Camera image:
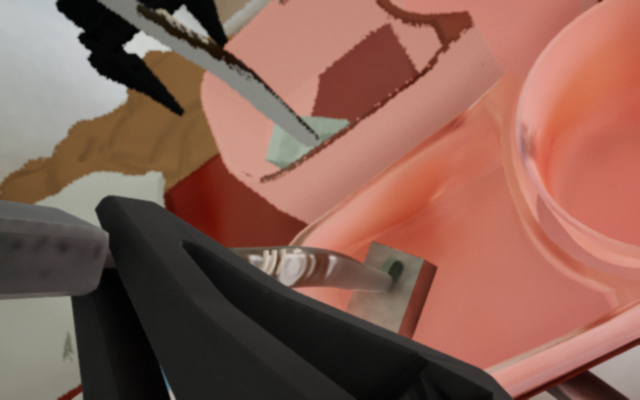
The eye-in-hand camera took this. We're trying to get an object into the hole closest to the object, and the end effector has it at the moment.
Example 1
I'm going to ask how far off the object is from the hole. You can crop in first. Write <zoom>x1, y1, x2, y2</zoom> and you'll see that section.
<zoom>330, 240, 430, 340</zoom>
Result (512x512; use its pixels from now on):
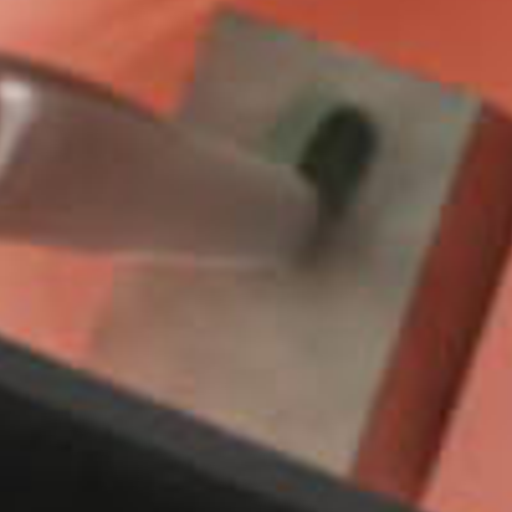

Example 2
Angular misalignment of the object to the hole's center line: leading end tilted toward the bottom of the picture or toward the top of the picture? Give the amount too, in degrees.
4 degrees up

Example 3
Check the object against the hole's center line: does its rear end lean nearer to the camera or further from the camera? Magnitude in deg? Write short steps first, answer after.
Leading end at (275, 215)
50 mm back along its center line: (72, 200)
If it were straight, that would be at (54, 143)
The difference has a component of 35.1 px nearer to the camera
At about 13.64 px/mm, that's 35.1 / 13.64 = 2.6 mm
Its rear end leans asin(2.6 / 50) = 3° that way, so its leading end points further from the camera
Answer: 3 degrees nearer

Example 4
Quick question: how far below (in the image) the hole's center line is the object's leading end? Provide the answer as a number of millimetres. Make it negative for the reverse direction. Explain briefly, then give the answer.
Leading end at (275, 215), hole at (315, 151)
Gap along the axis ≈ 1.2 mm
Pushed straight in, it lands at (280, 216)
Its miss has a component of 73.2 px toward the bottom of the picture
Scale that way ≈ 11.77 px/mm
Offset = 73.2 / 11.77 = 6.2 mm
Answer: 6.2

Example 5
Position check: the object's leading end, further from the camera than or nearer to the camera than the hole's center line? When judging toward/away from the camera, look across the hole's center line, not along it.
further

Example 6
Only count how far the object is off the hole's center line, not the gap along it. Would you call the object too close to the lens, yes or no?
No
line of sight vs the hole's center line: 18 degrees
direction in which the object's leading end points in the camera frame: [0.39, 0.17, 0.91]
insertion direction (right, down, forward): [0.41, 0.24, 0.88]
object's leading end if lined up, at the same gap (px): (311, 150)
